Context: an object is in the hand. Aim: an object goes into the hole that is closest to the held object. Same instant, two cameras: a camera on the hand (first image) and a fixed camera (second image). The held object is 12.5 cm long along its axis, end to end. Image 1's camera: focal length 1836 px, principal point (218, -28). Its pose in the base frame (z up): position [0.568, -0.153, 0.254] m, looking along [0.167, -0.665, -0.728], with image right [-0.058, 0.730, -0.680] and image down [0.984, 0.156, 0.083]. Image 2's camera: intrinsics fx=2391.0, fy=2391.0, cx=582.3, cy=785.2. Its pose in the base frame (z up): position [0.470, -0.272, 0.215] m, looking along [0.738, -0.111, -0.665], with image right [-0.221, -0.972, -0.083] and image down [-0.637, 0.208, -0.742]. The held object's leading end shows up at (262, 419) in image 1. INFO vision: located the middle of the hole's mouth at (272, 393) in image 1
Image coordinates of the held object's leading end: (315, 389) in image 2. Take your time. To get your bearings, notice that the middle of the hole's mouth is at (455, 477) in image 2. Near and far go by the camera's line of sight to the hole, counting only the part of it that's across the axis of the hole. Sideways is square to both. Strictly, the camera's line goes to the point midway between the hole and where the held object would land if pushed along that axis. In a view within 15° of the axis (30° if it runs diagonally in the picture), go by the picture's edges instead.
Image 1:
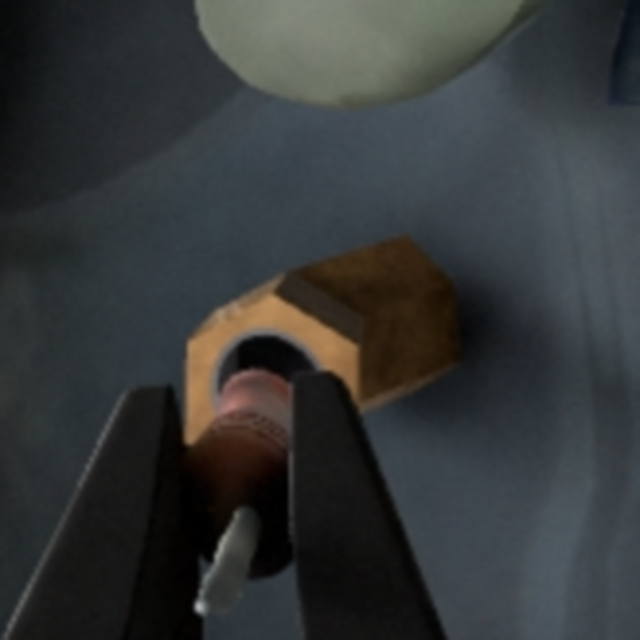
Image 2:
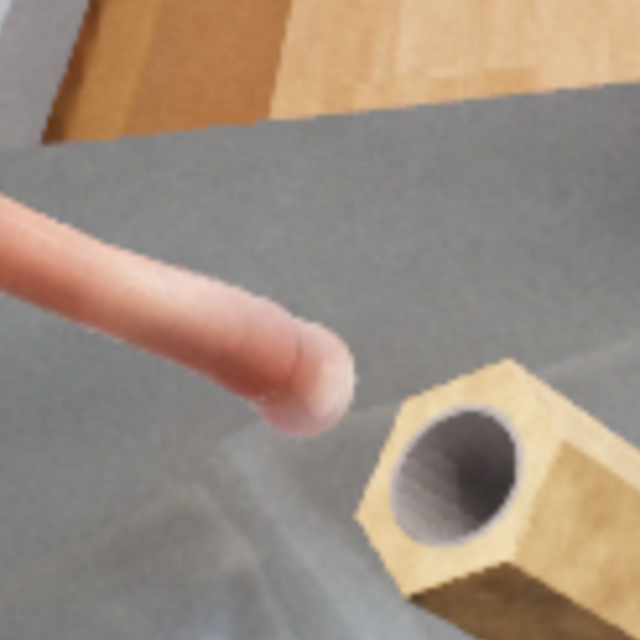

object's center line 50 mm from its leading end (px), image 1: (255, 456)
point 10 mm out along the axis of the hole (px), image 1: (267, 405)
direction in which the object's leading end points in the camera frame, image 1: [0.04, 0.18, 0.98]
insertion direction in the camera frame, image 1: [0.08, 0.09, 0.99]
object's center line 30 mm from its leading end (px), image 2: (61, 260)
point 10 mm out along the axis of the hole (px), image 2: (387, 434)
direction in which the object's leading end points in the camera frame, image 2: [0.57, 0.20, 0.80]
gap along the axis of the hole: 19.7 mm
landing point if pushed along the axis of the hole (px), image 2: (453, 476)
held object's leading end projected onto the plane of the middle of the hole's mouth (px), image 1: (272, 396)
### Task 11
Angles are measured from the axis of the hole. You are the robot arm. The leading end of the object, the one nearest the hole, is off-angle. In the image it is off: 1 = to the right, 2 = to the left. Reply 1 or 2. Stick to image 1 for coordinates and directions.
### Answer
2
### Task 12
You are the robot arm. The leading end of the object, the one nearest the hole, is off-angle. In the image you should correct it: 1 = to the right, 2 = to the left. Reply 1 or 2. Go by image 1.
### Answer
1
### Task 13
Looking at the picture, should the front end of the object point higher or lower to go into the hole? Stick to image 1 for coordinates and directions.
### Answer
higher
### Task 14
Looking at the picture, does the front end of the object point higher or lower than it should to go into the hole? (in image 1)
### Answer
lower
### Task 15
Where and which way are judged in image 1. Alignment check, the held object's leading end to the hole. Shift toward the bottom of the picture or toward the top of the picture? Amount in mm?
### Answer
up, 0.3 mm
